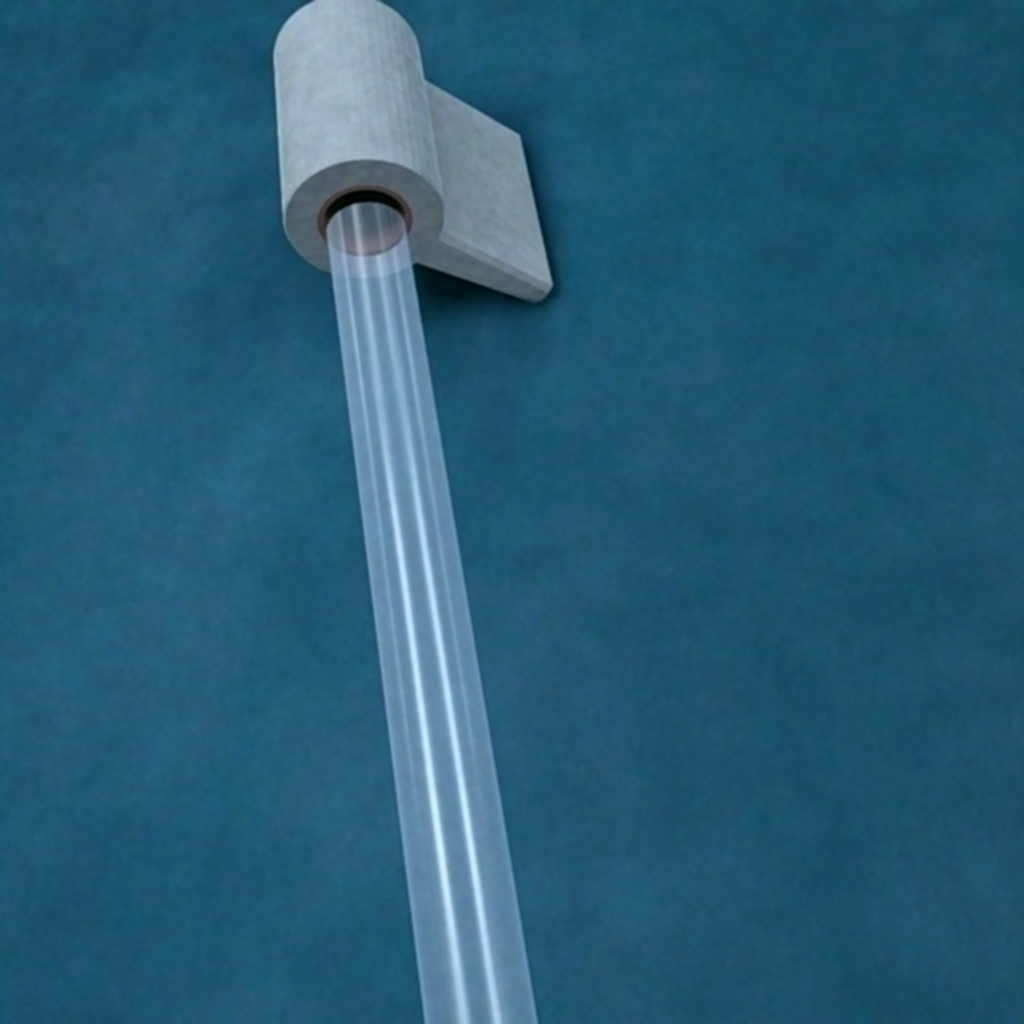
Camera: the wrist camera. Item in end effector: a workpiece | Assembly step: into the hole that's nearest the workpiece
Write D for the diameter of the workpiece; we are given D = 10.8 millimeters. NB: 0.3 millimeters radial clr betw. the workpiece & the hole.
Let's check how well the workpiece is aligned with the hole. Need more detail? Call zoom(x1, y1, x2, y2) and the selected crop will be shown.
zoom(230, 140, 550, 460)
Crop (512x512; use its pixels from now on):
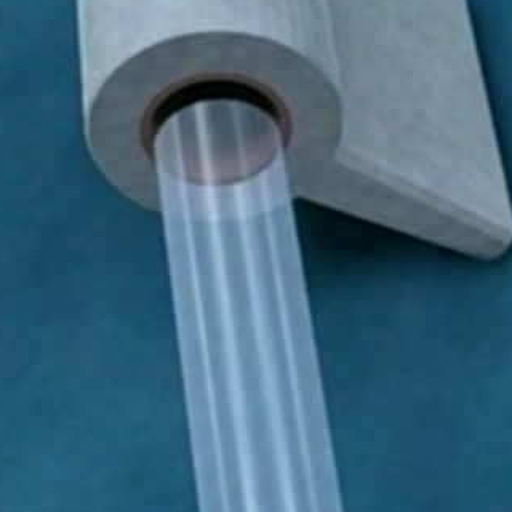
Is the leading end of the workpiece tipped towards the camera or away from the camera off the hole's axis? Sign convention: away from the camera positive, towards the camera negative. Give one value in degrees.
-4
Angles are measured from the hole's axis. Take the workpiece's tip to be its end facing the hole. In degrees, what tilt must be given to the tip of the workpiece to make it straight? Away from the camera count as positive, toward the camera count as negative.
+4°
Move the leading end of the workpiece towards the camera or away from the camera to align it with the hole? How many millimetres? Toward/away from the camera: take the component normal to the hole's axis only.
Towards, 1 mm
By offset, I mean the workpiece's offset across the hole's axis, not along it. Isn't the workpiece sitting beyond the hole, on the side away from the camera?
Yes
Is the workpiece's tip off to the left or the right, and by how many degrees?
The left, 2°
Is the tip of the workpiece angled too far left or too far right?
Too far left
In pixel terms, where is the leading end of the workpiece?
(217, 144)
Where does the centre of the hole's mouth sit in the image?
(216, 131)
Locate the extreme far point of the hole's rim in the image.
(221, 179)
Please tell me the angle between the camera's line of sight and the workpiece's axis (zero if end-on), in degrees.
48°
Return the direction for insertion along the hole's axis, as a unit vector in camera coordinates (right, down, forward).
[-0.14, -0.84, 0.53]
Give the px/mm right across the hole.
11.7
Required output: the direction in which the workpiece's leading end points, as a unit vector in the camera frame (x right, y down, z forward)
[-0.17, -0.87, 0.46]
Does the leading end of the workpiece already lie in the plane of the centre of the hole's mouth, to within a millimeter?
Yes
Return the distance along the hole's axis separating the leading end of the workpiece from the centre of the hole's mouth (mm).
0 mm
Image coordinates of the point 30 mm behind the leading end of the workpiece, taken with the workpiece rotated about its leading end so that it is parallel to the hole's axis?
(247, 417)
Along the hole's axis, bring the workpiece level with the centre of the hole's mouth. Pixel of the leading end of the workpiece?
(217, 140)
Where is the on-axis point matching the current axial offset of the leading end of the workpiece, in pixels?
(216, 135)
